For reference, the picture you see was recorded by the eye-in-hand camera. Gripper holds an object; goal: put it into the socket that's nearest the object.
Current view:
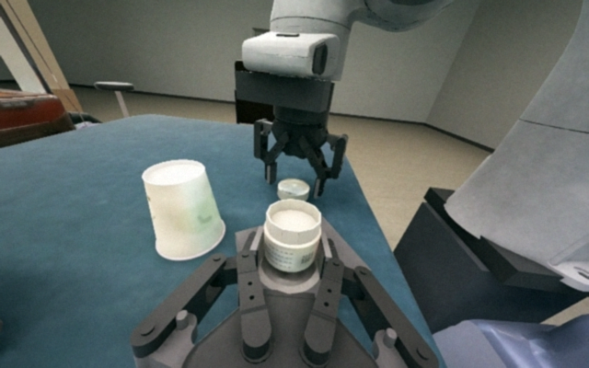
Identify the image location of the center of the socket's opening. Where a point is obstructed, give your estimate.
[289, 257]

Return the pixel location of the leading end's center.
[290, 250]

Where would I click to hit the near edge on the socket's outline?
[285, 285]

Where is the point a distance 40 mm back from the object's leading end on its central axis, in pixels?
[293, 217]

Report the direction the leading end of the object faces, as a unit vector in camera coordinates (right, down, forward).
[-0.09, 0.90, 0.43]

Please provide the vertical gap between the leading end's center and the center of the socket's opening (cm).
0.29 cm

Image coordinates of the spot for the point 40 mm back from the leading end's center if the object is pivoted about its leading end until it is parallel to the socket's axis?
[294, 220]

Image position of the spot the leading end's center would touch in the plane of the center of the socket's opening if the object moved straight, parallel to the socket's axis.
[289, 252]

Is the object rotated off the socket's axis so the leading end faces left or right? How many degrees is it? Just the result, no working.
Right, 0.7°

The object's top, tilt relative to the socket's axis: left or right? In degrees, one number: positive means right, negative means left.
-0.7

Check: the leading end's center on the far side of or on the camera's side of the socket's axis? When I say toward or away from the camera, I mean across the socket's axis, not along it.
Far side

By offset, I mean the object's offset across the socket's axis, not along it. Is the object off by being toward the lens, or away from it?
Away from the lens, 5.6 mm.

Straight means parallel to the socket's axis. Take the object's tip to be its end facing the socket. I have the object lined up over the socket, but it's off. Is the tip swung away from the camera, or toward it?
Toward the camera.
